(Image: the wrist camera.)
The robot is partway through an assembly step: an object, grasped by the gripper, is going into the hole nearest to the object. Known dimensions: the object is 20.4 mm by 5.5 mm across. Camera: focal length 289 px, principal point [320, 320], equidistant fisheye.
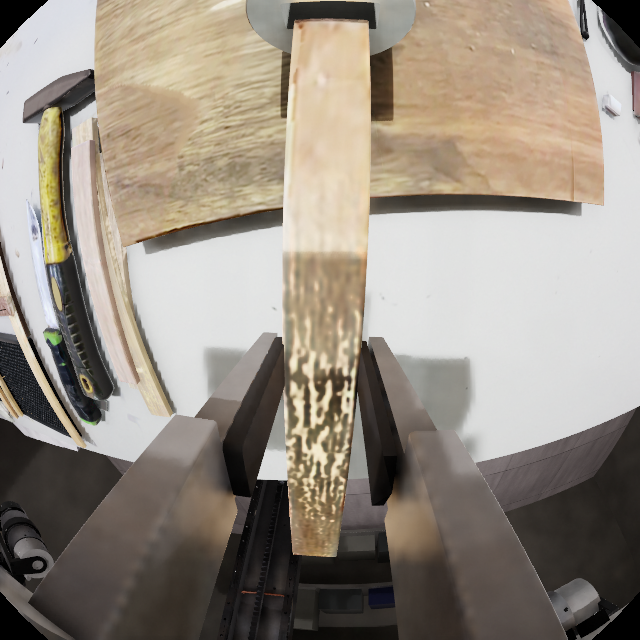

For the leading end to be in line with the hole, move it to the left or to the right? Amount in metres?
left, 0.0003 m
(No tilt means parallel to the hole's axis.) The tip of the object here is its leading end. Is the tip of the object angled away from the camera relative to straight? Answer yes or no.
no
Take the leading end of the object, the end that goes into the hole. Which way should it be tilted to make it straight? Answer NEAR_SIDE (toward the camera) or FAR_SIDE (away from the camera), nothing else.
FAR_SIDE
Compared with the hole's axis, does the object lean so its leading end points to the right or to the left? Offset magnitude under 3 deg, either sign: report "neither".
neither
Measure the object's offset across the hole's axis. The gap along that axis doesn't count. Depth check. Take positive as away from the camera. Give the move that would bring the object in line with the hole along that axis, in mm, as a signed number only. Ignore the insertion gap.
-3.6
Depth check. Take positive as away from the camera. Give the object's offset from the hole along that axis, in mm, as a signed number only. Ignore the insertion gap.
+3.6
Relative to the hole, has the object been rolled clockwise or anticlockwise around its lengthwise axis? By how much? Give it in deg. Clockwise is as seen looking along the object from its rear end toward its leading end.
clockwise, 1 deg
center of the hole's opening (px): [330, 14]
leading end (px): [331, 23]
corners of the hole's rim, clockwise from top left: [279, 3], [380, 3], [377, 29], [286, 29]
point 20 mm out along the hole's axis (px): [329, 60]
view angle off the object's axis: 47 deg
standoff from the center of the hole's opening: 0.0004 m
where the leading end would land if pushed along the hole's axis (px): [331, 22]
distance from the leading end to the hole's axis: 0.0036 m
